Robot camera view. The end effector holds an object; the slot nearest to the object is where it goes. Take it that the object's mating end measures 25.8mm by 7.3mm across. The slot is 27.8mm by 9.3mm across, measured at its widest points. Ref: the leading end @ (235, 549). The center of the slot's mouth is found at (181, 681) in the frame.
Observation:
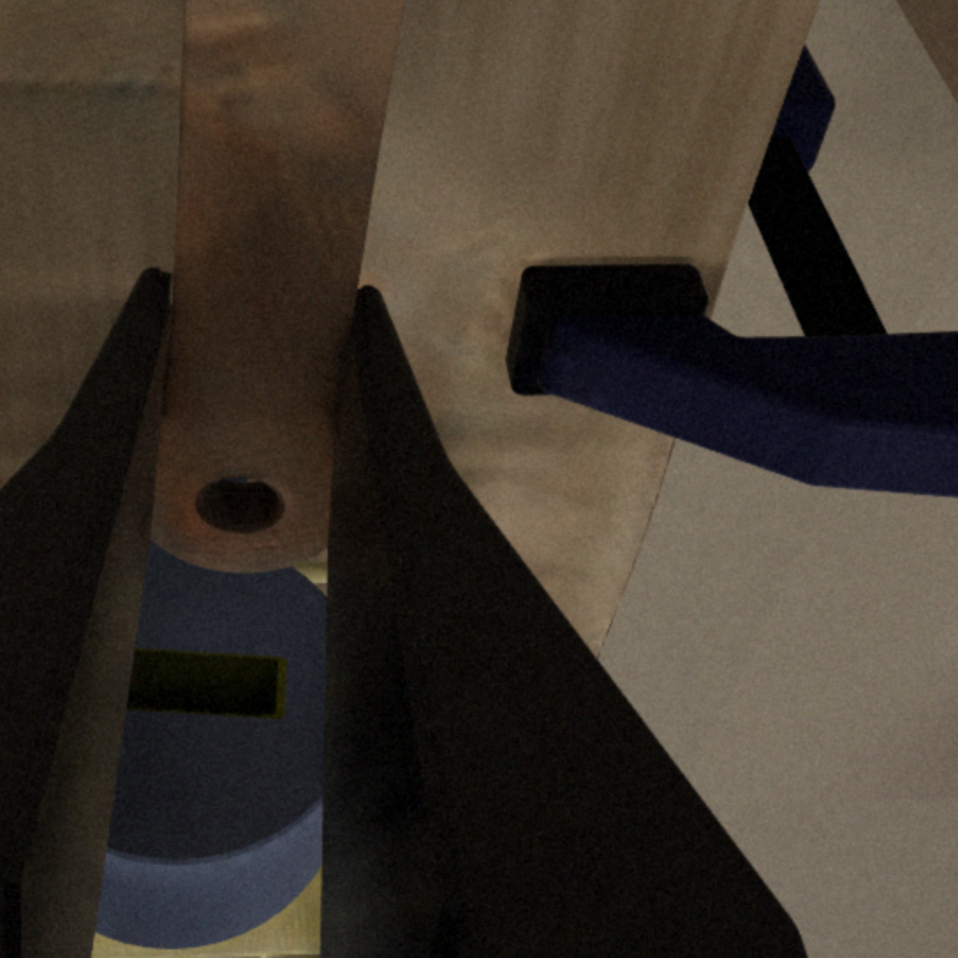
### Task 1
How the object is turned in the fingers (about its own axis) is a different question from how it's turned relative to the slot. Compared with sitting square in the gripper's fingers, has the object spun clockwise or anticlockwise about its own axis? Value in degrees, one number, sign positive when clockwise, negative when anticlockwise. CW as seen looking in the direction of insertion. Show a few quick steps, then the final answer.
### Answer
Across its leading end, its midline runs from (186, 546) to (283, 553)
Square in the fingers, that would run from (186, 546) to (283, 553)
So it's rolled about 0°
So: 0
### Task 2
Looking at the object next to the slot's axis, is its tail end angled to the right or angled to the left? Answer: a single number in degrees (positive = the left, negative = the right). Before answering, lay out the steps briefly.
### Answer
Leading end at (235, 549)
50 mm back along its center line: (270, 233)
If it were straight, that would be at (262, 236)
The difference has a component of 8.1 px to the right
At about 10.53 px/mm, that's 8.1 / 10.53 = 0.8 mm
Its tail end leans asin(0.8 / 50) = 1° that way, so its leading end points to the left
So: -1
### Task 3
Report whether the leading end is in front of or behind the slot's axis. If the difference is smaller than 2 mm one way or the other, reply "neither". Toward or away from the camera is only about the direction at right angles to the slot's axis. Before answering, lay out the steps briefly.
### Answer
Leading end at (235, 549), slot at (181, 681)
Gap along the axis ≈ 41.7 mm
Pushed straight in, it lands at (220, 724)
Its miss has a component of 41.2 px toward the viewer
Scale that way ≈ 6.3 px/mm
Offset = 41.2 / 6.3 = 6.5 mm
So: In front
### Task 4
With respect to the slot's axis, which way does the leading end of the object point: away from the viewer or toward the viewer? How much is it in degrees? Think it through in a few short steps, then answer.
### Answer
If it were straight, the object would be seen about 36° from end-on
It's seen about 37° from end-on
Its tail end leans 37 - 36 = 1° away from the viewer, so its leading end points toward the viewer
So: 1° toward
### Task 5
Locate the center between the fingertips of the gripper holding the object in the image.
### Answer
(266, 325)
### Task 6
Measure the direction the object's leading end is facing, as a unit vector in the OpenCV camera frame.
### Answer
[-0.11, 0.72, 0.69]
